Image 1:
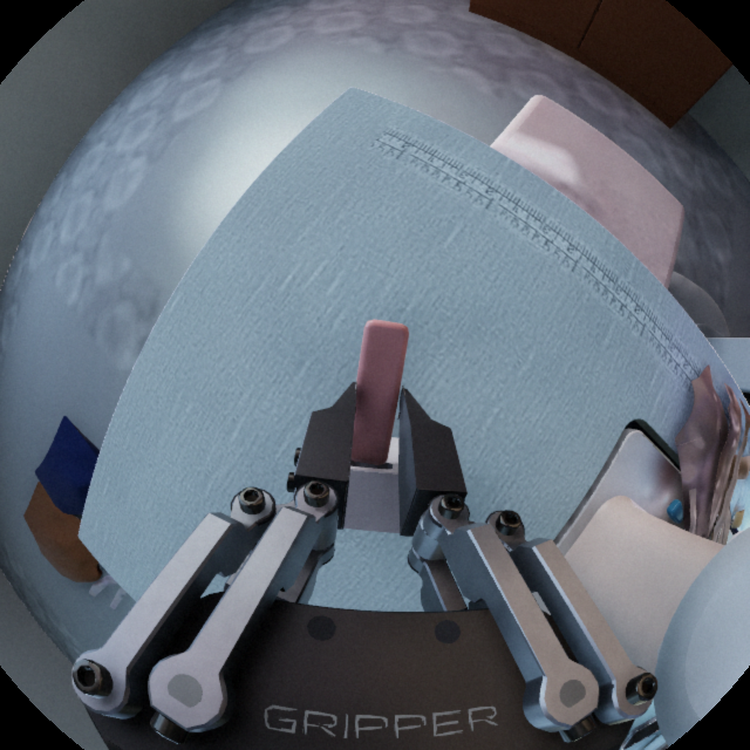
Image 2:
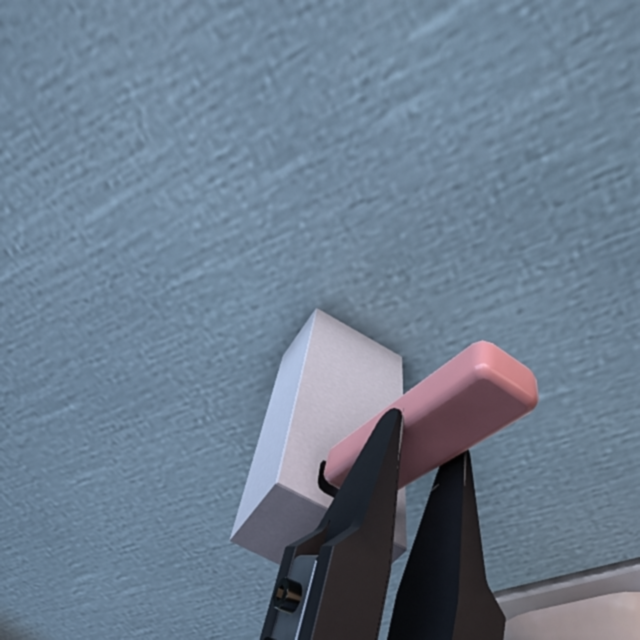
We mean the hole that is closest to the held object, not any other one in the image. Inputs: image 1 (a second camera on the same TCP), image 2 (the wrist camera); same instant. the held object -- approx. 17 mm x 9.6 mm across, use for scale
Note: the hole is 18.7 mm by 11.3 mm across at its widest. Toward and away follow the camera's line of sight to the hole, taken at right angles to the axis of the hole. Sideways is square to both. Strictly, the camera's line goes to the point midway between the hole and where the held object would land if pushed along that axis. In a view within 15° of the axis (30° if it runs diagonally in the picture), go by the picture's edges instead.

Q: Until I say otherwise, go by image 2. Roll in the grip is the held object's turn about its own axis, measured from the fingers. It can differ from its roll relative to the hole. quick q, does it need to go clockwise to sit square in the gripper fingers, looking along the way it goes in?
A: no

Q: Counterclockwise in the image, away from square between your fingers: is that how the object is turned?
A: No

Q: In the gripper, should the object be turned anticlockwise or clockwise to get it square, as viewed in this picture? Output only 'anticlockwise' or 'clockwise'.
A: anticlockwise

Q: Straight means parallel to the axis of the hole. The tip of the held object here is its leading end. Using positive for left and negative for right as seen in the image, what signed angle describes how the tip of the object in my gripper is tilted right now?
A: 10.0°

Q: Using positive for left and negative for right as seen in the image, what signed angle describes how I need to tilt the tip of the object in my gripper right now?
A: -10.0°

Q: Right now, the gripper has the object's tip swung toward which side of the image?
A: Left

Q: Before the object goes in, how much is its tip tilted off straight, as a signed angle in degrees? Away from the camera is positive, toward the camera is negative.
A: +8.5°

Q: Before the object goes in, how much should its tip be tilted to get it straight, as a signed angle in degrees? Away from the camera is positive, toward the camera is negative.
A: -8.5°

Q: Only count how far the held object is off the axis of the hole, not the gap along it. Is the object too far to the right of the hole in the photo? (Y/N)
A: N

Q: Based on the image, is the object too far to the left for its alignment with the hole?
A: Yes
